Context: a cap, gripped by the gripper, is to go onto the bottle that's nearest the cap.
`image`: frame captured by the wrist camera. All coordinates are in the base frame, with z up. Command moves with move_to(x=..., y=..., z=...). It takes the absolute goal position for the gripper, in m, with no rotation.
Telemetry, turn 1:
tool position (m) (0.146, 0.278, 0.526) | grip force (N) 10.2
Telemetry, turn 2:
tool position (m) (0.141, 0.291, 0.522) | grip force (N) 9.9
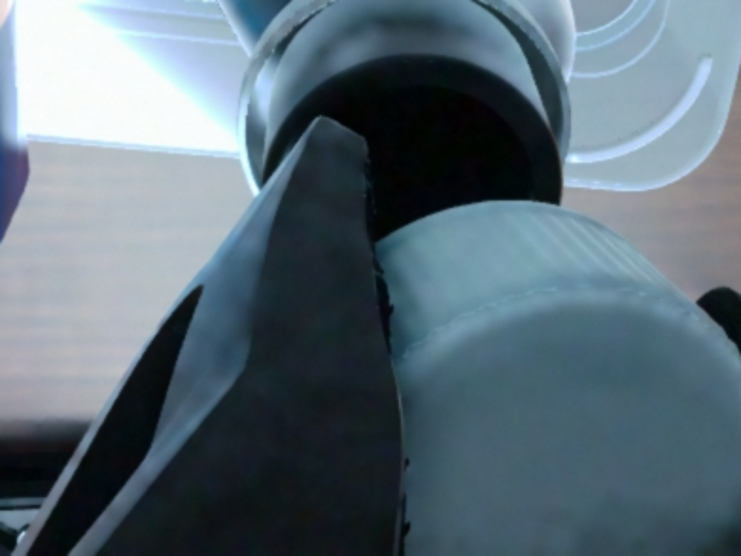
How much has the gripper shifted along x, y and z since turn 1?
(-0.005, 0.013, -0.004)
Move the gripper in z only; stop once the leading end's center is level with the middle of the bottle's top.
move_to(x=0.141, y=0.291, z=0.502)
